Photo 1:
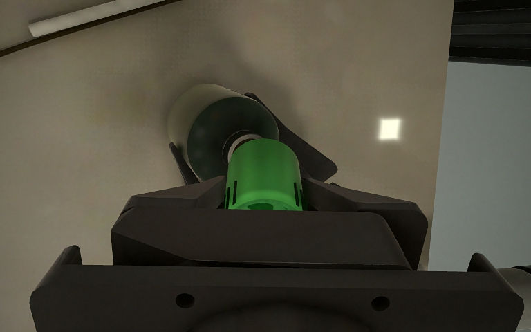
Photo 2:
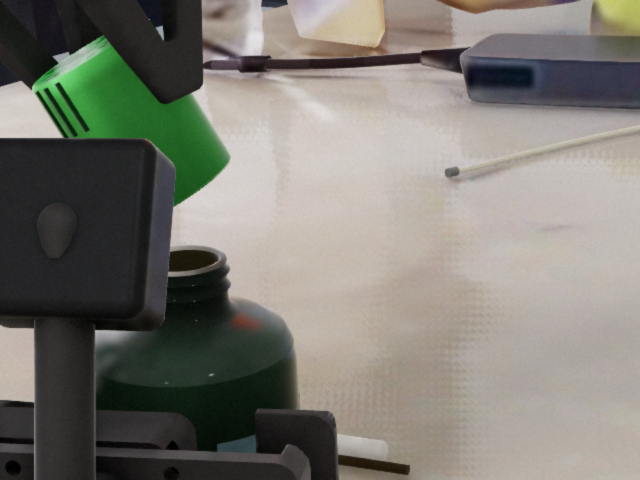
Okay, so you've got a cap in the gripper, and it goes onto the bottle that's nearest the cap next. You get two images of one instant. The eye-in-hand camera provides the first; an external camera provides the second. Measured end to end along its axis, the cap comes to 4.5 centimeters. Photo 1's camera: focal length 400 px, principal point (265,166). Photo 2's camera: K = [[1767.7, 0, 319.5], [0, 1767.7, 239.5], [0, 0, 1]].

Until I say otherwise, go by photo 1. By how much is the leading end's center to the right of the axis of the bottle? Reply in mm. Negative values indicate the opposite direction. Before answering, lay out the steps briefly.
Leading end at (263,168), bottle at (250,156)
Gap along the axis ≈ 20.1 mm
Pushed straight on, it lands at (250,158)
Its miss has a component of 0.3 px to the right
Scale that way ≈ 1.68 px/mm
Offset = 0.3 / 1.68 = 0.2 mm
=> 0.2

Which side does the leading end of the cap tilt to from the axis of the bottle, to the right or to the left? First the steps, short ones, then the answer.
Leading end at (263,168)
30 mm back along its center line: (264,206)
If it were straight, that would be at (288,187)
The difference has a component of 21.5 px to the left
At about 2.04 px/mm, that's 21.5 / 2.04 = 10.5 mm
Its rear end leans asin(10.5 / 30) = 20° that way, so its leading end points to the right
=> right

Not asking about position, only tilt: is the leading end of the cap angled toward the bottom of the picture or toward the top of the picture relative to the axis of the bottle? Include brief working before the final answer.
Leading end at (263,168)
30 mm back along its center line: (264,206)
If it were straight, that would be at (288,187)
The difference has a component of 17.9 px toward the bottom of the picture
At about 2.04 px/mm, that's 17.9 / 2.04 = 8.8 mm
Its rear end leans asin(8.8 / 30) = 17° that way, so its leading end points toward the top of the picture
=> up
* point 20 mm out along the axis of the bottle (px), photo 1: (263,166)
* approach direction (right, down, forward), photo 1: [-0.38, -0.29, 0.88]
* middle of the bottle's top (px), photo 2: (182,258)
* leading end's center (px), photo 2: (175,190)
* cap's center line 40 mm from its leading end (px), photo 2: (97,68)
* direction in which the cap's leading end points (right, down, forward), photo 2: [0.50, 0.82, 0.26]
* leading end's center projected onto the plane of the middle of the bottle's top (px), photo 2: (180,259)
